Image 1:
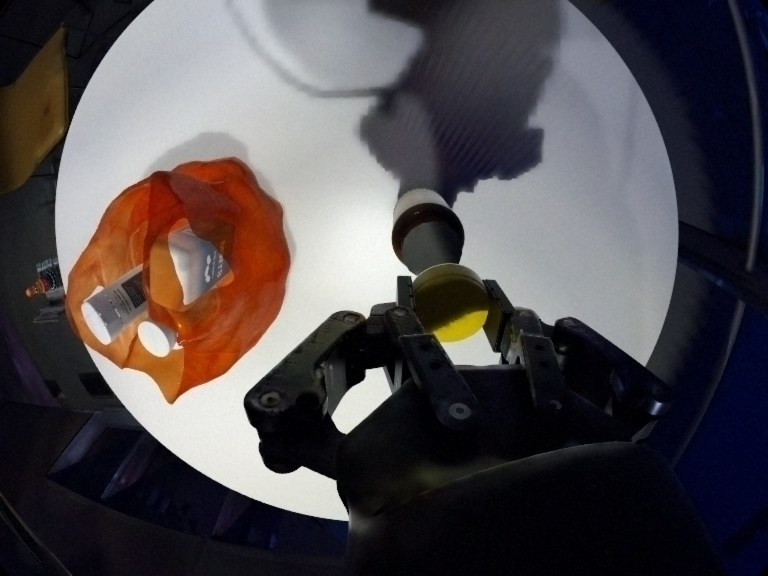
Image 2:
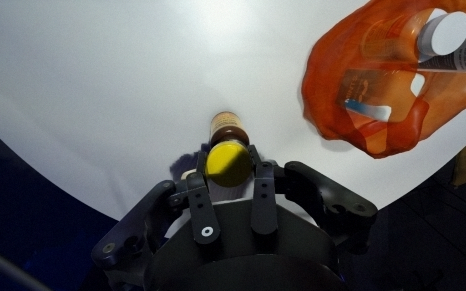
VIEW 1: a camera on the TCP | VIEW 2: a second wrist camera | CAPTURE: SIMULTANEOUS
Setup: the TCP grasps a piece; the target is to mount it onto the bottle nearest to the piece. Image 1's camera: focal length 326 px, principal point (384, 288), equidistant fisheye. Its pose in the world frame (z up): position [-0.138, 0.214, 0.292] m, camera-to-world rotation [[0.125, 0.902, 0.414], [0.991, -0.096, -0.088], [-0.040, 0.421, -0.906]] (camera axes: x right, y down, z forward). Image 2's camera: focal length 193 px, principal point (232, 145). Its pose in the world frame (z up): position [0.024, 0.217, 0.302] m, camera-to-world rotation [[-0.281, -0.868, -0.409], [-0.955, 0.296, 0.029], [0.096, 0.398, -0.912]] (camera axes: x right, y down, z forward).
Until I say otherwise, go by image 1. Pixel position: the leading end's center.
(446, 296)
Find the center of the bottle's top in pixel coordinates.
(432, 251)
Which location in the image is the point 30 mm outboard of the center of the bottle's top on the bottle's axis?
(437, 270)
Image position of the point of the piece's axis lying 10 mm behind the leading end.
(449, 308)
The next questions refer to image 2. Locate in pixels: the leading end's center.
(228, 161)
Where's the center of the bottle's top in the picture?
(232, 154)
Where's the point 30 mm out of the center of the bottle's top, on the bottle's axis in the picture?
(234, 167)
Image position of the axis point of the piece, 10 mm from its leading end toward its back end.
(229, 165)
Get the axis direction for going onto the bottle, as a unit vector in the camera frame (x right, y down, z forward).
[-0.10, -0.40, 0.91]
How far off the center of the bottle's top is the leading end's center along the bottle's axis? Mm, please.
36.5 mm
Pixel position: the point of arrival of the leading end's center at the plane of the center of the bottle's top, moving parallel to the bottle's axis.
(226, 146)
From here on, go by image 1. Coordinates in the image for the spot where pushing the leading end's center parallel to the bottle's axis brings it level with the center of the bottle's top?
(438, 269)
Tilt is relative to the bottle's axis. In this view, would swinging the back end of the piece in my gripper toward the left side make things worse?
Yes
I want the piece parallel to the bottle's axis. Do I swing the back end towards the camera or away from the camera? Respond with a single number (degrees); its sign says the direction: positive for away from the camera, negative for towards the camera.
-11
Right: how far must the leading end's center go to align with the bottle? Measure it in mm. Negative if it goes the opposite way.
-0.5
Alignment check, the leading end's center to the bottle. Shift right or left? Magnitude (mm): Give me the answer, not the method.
0.5 mm left
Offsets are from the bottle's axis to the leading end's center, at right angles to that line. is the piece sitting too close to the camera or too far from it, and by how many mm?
too far from the camera, 12.4 mm
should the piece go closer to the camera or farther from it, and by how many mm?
closer to the camera, 12.4 mm
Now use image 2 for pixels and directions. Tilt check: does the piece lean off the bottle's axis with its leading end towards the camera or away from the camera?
Away
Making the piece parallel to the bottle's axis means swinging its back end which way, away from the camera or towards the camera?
Away
